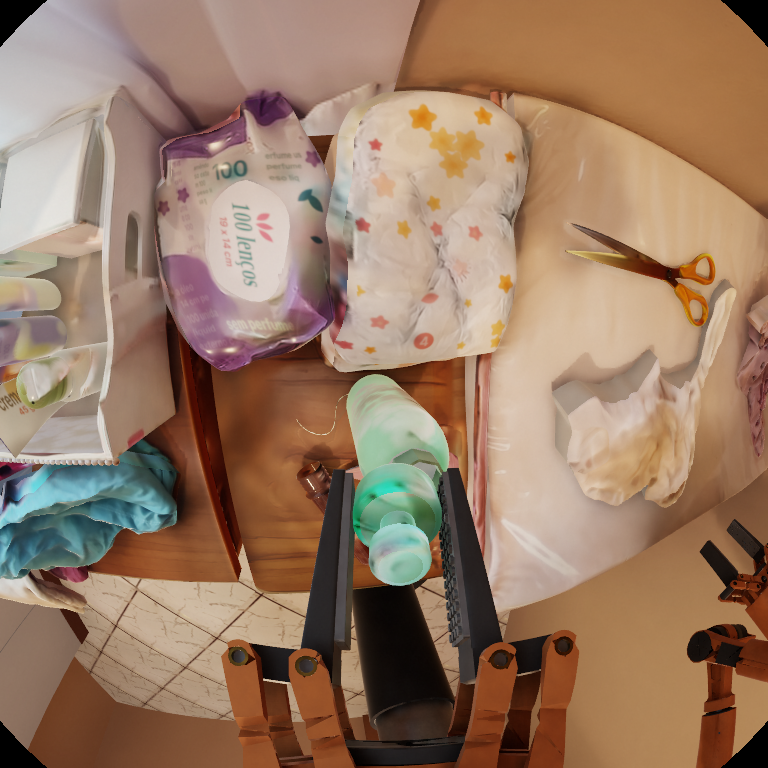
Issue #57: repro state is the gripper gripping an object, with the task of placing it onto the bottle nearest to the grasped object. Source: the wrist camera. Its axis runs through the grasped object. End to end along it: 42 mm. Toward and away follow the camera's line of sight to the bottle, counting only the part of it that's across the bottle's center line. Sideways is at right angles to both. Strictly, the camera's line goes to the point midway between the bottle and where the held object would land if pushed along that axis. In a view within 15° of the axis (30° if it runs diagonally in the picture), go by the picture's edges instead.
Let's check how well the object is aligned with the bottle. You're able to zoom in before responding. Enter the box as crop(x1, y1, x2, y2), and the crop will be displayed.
crop(270, 410, 470, 610)
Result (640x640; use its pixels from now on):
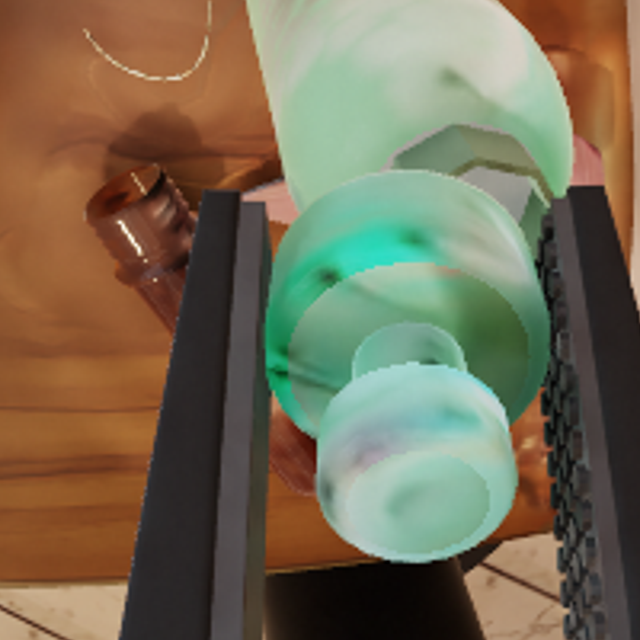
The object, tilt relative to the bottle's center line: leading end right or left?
right
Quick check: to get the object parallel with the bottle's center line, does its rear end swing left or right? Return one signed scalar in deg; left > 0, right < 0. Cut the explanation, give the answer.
-8.5
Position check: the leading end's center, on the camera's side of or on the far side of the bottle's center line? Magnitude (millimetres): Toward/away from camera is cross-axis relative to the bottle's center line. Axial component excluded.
camera's side, 15 mm
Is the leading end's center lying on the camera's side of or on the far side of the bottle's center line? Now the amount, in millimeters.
camera's side, 15 mm
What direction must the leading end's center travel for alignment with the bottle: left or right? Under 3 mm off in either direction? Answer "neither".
right
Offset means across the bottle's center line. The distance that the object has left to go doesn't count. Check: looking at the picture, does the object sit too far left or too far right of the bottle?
Too far left
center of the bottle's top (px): (481, 239)
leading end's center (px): (402, 285)
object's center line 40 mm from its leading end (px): (417, 490)
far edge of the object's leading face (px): (451, 381)
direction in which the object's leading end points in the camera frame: [-0.01, -0.21, 0.98]
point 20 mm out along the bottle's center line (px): (517, 303)
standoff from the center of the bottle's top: 26 mm
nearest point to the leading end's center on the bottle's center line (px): (530, 326)
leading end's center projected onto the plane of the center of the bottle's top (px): (368, 199)
